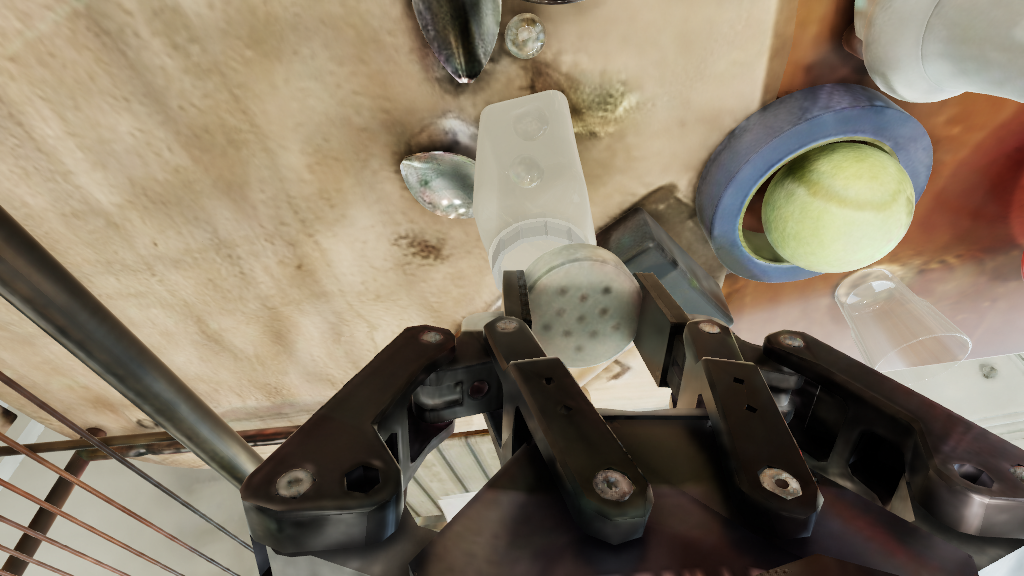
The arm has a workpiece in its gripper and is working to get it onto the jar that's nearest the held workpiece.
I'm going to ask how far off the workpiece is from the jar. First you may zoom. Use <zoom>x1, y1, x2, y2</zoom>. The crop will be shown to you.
<zoom>430, 150, 740, 460</zoom>
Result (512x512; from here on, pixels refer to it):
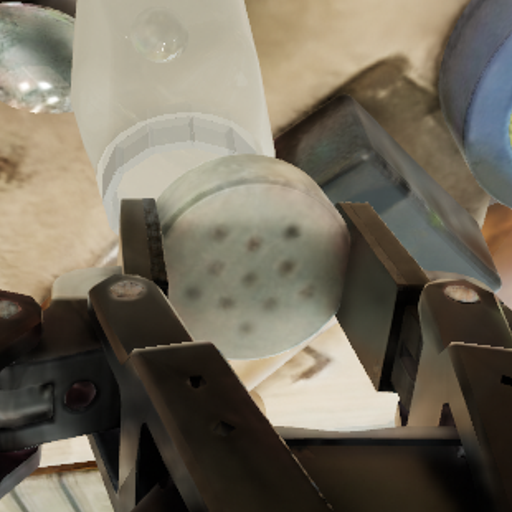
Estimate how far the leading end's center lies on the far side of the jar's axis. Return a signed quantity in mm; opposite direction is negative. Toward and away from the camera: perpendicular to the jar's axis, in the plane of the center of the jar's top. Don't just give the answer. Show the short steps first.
Leading end at (237, 242), jar at (183, 204)
Gap along the axis ≈ 9.8 mm
Pushed straight on, it lands at (232, 210)
Its miss has a component of 11.9 px away from the camera
Scale that way ≈ 3.3 px/mm
Offset = 11.9 / 3.3 = 3.6 mm
Final answer: 3.6
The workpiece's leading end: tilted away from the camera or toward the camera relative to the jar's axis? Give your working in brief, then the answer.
Leading end at (237, 242)
10 mm back along its center line: (245, 262)
If it were straight, that would be at (242, 277)
The difference has a component of 11.6 px toward the camera
At about 3.3 px/mm, that's 11.6 / 3.3 = 3.5 mm
Its back end leans asin(3.5 / 10) = 20° that way, so its leading end points away from the camera
Final answer: Away
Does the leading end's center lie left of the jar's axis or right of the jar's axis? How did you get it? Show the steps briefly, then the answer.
Leading end at (237, 242), jar at (183, 204)
Gap along the axis ≈ 9.8 mm
Pushed straight on, it lands at (232, 210)
Its miss has a component of 47.3 px right
Scale that way ≈ 4.59 px/mm
Offset = 47.3 / 4.59 = 10.3 mm
Final answer: Right
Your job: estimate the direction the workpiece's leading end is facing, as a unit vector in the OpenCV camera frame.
[-0.06, -0.40, 0.92]
